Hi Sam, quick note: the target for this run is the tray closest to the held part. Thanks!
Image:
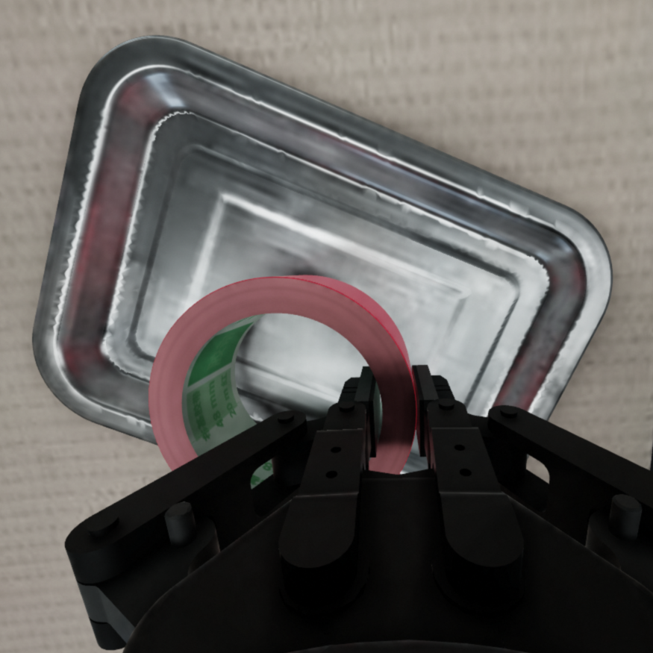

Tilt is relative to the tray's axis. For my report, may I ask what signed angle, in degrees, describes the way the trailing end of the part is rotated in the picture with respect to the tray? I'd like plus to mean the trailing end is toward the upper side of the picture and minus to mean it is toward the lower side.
+2°

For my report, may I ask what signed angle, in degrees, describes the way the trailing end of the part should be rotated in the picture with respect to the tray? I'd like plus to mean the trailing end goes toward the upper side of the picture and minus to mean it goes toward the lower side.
-2°

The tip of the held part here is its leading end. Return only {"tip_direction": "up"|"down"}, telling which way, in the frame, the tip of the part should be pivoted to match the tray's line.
{"tip_direction": "up"}

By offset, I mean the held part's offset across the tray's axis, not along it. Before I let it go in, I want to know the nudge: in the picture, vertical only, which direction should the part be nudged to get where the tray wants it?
Up

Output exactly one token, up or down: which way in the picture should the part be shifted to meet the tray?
up

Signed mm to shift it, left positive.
-3.2 mm
